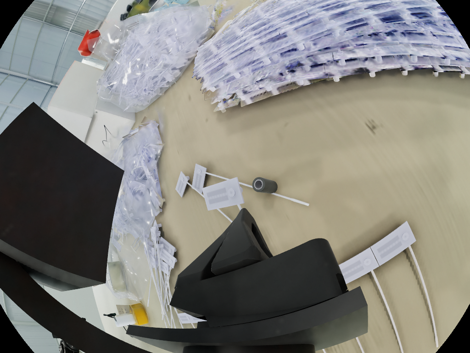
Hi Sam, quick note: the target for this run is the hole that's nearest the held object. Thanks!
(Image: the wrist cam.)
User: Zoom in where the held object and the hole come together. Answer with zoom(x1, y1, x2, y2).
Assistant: zoom(200, 130, 300, 230)
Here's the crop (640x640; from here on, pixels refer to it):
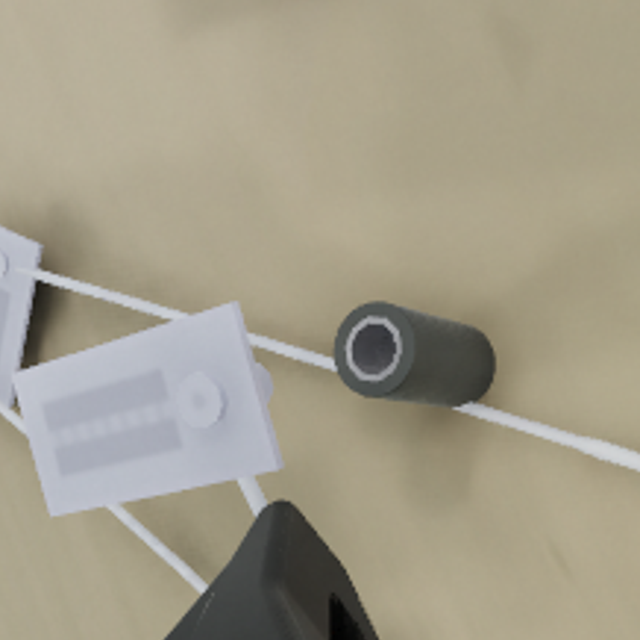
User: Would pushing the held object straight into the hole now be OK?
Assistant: No. Swing the held object's rear end 13 degrees up in the image and 5 degrees away from the camera, pivoting on its leading end. Shift the held object 8 mm up in the image and 1 mm away from the camera. Then slide it straight in.
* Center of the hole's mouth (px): (373,349)
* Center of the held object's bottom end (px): (253,385)
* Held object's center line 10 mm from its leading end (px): (207,398)
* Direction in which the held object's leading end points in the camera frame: [0.56, -0.10, 0.82]
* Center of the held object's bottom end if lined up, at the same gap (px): (255,324)
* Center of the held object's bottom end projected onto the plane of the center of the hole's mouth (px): (372,401)
